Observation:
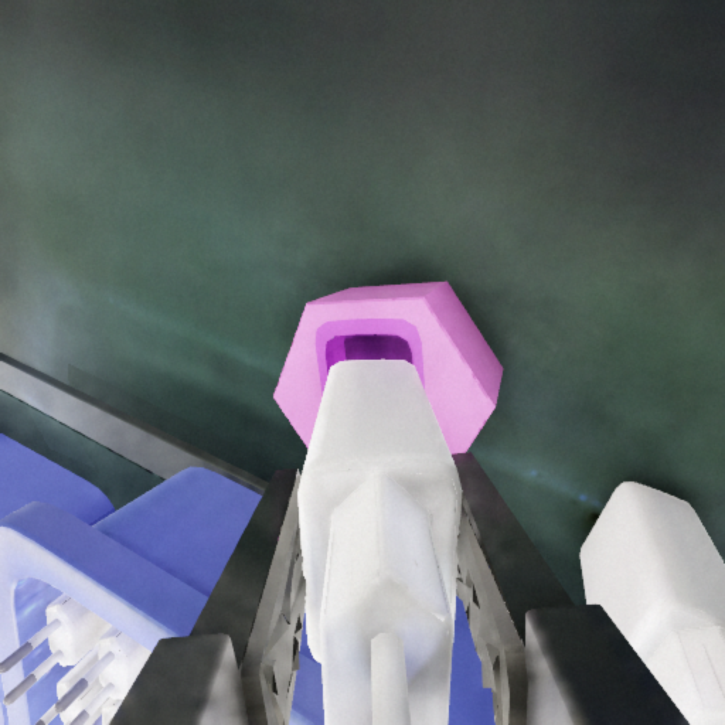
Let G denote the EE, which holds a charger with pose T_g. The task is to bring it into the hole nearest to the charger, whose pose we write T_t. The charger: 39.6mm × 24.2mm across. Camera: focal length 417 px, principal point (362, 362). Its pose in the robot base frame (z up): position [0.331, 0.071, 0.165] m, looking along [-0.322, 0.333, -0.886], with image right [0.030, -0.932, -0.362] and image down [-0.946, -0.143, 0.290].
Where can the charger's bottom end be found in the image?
(373, 426)

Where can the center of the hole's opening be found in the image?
(371, 402)

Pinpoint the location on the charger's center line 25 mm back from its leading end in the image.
(375, 474)

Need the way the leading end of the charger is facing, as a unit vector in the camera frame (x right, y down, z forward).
[0.00, -0.28, 0.96]

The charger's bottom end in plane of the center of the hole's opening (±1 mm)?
no

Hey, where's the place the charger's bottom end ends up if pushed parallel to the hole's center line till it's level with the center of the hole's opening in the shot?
(390, 405)

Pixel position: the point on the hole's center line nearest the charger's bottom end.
(353, 422)

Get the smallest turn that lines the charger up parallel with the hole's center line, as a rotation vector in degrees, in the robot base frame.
[-21, -3, 0]

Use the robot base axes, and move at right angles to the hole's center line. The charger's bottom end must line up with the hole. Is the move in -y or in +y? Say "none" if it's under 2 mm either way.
+y

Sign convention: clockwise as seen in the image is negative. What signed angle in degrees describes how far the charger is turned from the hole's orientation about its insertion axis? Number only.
-5

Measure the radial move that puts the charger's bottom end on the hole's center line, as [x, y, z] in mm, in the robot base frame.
[-0.1, 6.1, 0.0]

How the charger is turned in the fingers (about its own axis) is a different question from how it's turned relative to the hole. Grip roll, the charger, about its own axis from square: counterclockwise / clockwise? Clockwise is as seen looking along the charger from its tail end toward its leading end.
clockwise

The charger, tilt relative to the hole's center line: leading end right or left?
left

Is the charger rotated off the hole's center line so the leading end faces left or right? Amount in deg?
left, 21 deg

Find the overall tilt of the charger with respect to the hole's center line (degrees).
21 deg
